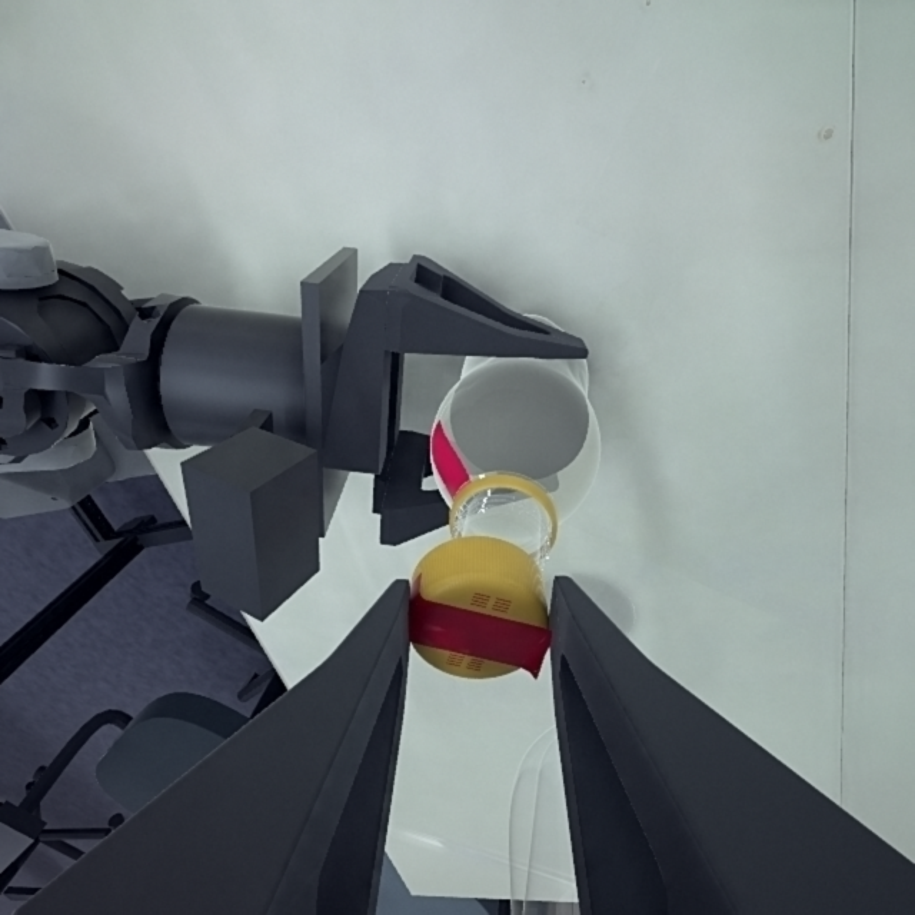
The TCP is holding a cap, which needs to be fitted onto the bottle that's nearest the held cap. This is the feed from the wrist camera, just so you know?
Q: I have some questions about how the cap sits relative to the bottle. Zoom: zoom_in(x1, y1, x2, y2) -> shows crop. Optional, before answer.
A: zoom_in(340, 400, 660, 720)
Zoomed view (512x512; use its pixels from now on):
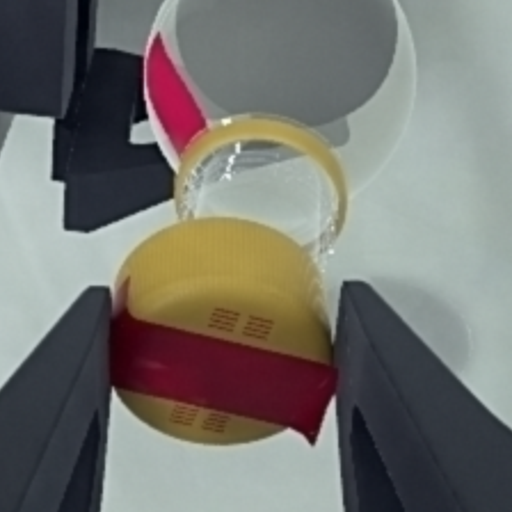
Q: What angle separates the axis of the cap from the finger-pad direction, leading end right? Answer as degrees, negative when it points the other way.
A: 0
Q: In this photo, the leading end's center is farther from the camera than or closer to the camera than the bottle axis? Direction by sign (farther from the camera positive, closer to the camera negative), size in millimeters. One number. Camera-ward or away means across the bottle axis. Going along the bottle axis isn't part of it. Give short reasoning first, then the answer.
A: Leading end at (218, 302), bottle at (253, 247)
Gap along the axis ≈ 23.4 mm
Pushed straight on, it lands at (238, 203)
Its miss has a component of 40.2 px closer to the camera
Scale that way ≈ 4.81 px/mm
Offset = 40.2 / 4.81 = 8.4 mm
So: -8.4
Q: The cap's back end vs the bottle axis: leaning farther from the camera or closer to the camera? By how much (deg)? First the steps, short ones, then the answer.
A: Leading end at (218, 302)
10 mm back along its center line: (219, 356)
If it were straight, that would be at (208, 356)
The difference has a component of 1.6 px closer to the camera
At about 5.53 px/mm, that's 1.6 / 5.53 = 0.3 mm
Its back end leans asin(0.3 / 10) = 2° that way, so its leading end points farther from the camera
So: 2° closer
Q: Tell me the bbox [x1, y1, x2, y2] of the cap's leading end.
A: [112, 216, 325, 379]
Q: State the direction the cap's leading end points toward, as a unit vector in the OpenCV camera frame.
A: [0.02, -0.48, 0.88]
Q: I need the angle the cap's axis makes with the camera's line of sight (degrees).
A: 42
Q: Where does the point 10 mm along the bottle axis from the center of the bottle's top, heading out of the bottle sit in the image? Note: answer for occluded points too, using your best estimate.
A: (246, 287)
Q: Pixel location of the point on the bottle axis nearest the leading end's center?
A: (236, 350)
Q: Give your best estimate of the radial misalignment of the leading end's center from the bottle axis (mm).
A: 9.1
